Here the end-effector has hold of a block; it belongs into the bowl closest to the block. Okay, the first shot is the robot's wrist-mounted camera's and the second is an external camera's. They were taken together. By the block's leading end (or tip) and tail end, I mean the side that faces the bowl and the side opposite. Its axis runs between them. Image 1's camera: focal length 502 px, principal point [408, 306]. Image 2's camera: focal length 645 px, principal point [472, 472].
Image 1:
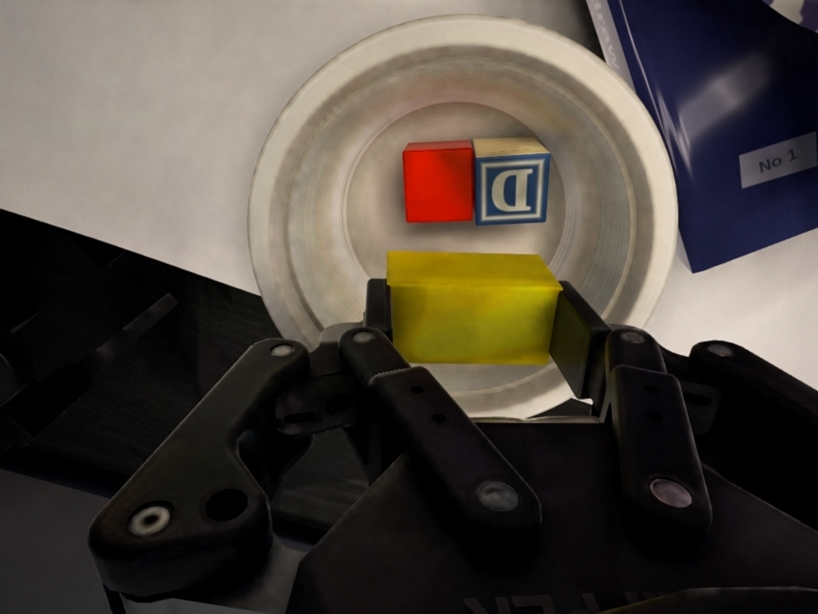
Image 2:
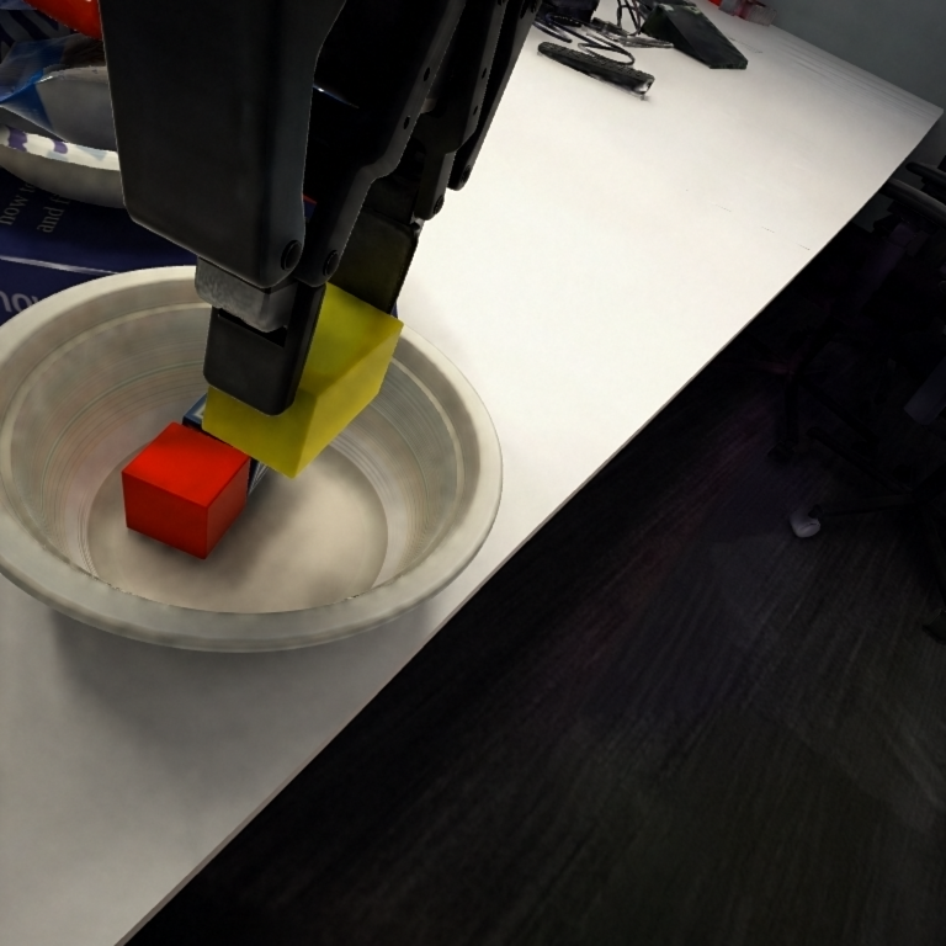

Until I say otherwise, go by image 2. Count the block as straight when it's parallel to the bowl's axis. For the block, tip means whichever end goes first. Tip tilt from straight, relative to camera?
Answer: 4° toward the camera.

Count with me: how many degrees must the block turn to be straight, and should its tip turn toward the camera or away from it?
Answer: 4 degrees, away from the camera.

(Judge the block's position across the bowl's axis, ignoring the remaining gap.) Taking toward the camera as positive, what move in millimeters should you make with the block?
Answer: -2.2 mm

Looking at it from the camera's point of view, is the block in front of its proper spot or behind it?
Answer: front

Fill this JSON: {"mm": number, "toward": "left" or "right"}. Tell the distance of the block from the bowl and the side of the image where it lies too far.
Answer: {"mm": 10.6, "toward": "right"}

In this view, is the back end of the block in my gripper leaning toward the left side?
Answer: No
